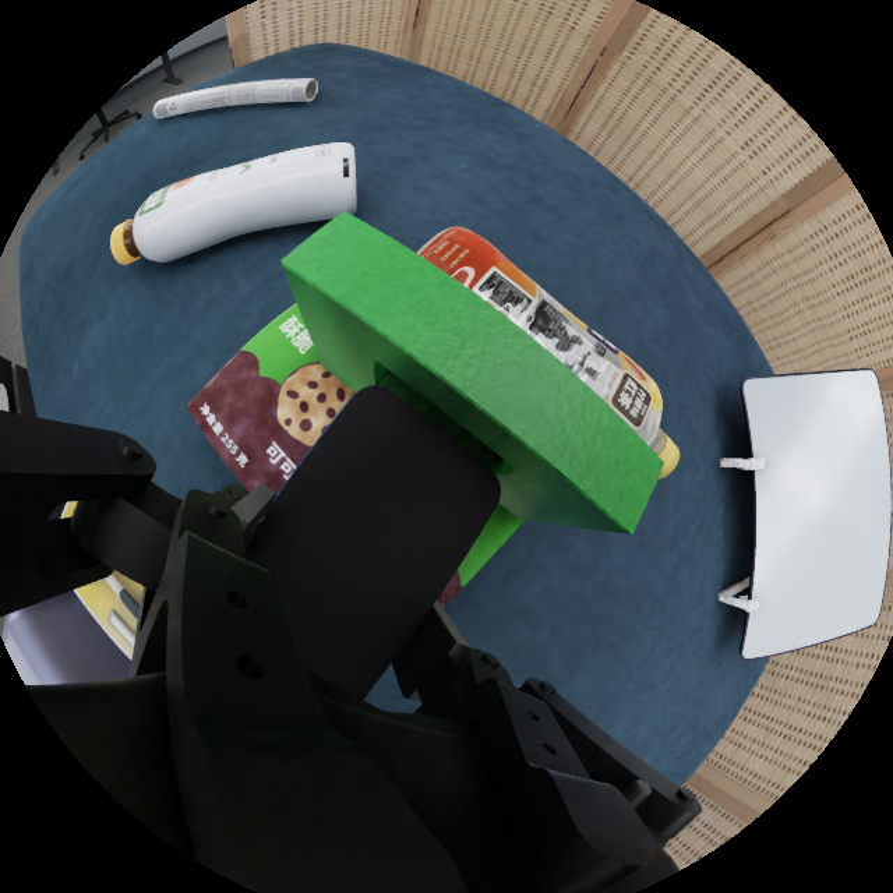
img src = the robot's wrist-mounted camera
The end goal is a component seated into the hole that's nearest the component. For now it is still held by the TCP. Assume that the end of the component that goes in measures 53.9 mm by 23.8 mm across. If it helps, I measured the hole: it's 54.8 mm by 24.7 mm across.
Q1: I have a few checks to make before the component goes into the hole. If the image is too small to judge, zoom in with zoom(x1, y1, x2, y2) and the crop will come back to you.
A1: zoom(190, 240, 660, 710)
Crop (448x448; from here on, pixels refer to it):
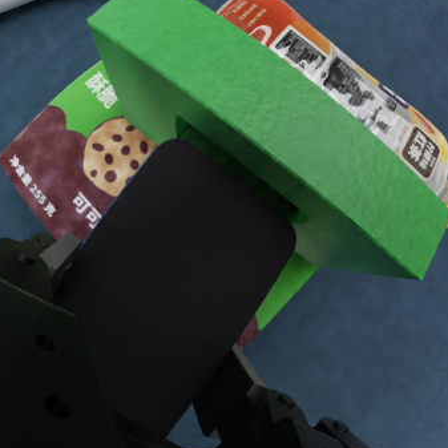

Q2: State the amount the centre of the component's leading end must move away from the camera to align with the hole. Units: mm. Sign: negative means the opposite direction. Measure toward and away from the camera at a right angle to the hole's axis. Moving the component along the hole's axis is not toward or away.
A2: 3.4

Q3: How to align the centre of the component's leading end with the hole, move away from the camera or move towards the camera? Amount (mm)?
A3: 3.4 mm away

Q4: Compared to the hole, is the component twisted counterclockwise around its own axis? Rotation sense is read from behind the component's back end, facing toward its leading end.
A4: no

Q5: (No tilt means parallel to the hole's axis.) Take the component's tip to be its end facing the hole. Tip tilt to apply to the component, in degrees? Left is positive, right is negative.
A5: -2.4°

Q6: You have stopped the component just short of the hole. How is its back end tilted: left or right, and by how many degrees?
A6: Right, 2.4°

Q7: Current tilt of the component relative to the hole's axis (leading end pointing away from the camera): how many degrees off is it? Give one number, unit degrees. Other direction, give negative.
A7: 1.0
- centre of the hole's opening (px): (238, 174)
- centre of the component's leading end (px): (233, 183)
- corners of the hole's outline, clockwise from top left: (174, 112), (314, 220), (288, 225), (176, 137)
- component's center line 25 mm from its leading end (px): (188, 247)
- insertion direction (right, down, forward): [0.58, -0.78, 0.23]
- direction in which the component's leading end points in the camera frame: [0.55, -0.80, 0.24]
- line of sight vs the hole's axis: 74.4°
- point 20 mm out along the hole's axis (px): (202, 221)

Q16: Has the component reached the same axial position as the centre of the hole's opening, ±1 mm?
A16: no
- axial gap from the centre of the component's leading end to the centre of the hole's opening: 4.3 mm
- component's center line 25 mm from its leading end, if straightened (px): (186, 245)
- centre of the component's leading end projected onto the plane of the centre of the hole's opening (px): (241, 173)
